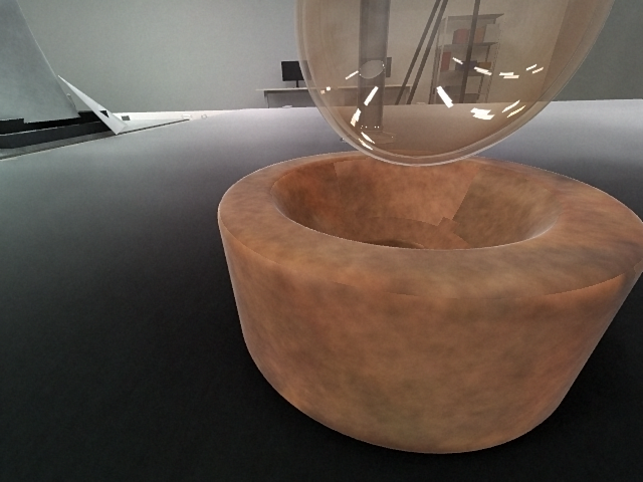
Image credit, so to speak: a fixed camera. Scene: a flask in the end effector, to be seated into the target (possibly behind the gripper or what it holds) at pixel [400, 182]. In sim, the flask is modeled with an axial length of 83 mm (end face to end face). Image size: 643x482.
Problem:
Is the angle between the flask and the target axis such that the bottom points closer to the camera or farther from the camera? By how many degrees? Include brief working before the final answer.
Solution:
If it were straight, the flask would be seen about 77° from end-on
It's seen about 78° from end-on
Its top leans 78 - 77 = 1° farther from the camera, so its bottom points closer to the camera
Final answer: Closer, 1°
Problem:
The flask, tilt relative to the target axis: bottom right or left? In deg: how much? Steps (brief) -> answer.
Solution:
Bottom at [411, 163]
20 mm back along its center line: [426, 53]
If it were straight, that would be at [424, 53]
The difference has a component of 1.5 px right
At about 5.72 px/mm, that's 1.5 / 5.72 = 0.3 mm
Its top leans asin(0.3 / 20) = 1° that way, so its bottom points left
Final answer: Left, 1°
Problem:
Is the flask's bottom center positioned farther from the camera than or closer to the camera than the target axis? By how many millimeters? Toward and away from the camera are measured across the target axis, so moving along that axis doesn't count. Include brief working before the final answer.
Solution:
Bottom at [411, 163], target at [400, 182]
Gap along the axis ≈ 3.9 mm
Pushed straight in, it lands at [409, 180]
Its miss has a component of 2.4 px farther from the camera
Scale that way ≈ 1.3 px/mm
Offset = 2.4 / 1.3 = 1.8 mm
Final answer: Farther, 1.8 mm
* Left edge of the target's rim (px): [281, 176]
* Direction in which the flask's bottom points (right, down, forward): [0.01, 0.89, 0.46]
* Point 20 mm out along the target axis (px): [411, 78]
